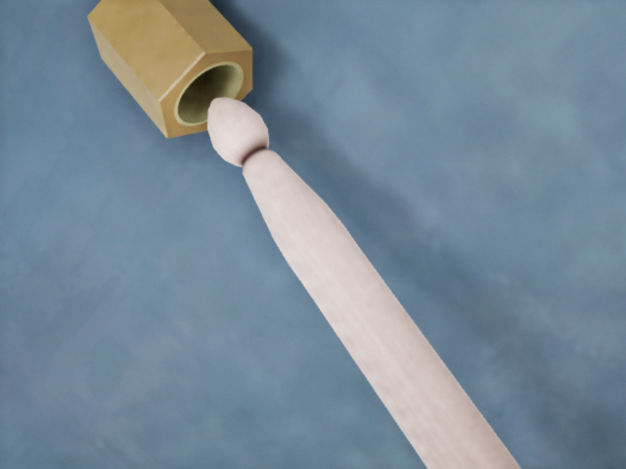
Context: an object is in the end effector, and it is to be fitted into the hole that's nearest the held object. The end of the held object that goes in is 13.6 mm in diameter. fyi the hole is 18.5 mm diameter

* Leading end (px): [215, 100]
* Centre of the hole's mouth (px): [209, 95]
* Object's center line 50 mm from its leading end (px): [327, 257]
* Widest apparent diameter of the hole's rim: 75 px
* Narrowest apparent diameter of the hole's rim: 40 px
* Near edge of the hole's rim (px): [195, 78]
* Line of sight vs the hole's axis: 59.0°
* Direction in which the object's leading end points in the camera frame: [-0.55, -0.77, 0.33]
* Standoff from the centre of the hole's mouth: 1 mm
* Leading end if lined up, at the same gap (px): [212, 98]
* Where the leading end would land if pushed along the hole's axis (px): [212, 97]
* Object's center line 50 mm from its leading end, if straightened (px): [344, 249]

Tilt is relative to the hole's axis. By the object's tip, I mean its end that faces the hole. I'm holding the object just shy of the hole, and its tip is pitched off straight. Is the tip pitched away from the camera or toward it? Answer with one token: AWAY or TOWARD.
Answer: AWAY

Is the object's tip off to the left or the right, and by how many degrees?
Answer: The right, 4.6°

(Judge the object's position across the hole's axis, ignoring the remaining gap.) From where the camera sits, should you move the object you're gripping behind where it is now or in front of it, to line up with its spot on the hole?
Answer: In front
